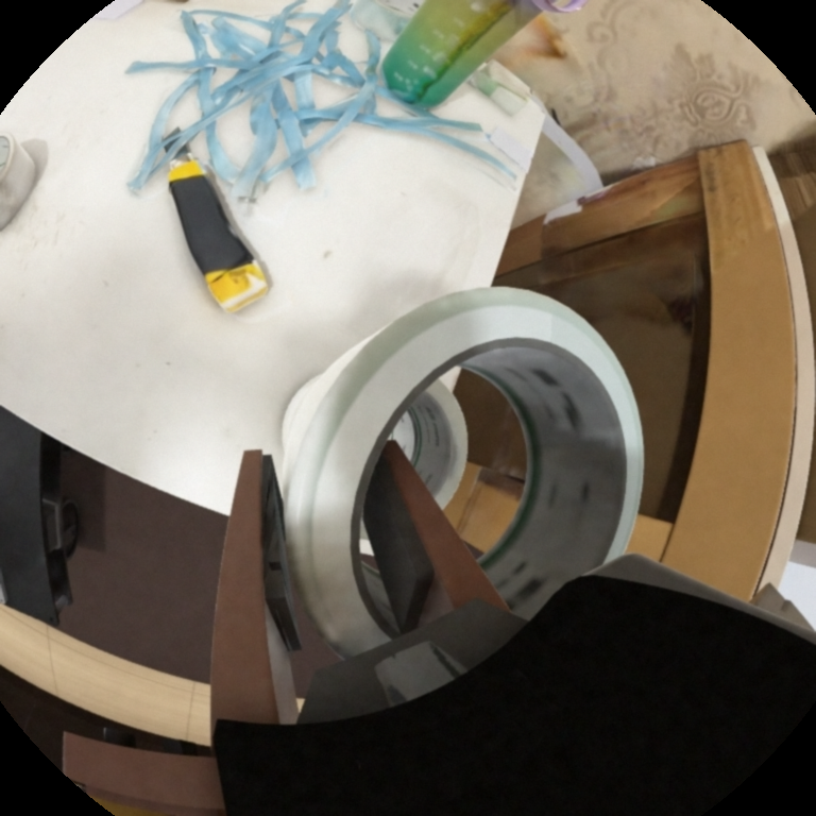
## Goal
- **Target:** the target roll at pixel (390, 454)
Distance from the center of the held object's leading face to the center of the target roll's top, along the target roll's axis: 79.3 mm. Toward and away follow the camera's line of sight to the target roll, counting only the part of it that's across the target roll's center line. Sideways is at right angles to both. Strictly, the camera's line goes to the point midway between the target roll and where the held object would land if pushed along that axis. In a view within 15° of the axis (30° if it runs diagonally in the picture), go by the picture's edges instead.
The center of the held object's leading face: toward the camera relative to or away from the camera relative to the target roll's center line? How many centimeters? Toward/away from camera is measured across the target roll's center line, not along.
toward, 1.66 cm
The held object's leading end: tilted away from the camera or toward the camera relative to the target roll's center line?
away
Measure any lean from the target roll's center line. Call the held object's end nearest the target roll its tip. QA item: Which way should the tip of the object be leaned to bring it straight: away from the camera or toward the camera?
The tip should be leaned 5° toward the camera.
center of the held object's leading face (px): (440, 478)
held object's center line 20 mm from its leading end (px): (470, 492)
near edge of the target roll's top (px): (306, 412)
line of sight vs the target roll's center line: 25 degrees
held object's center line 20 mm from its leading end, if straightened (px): (474, 494)
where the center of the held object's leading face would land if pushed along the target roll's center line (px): (366, 442)
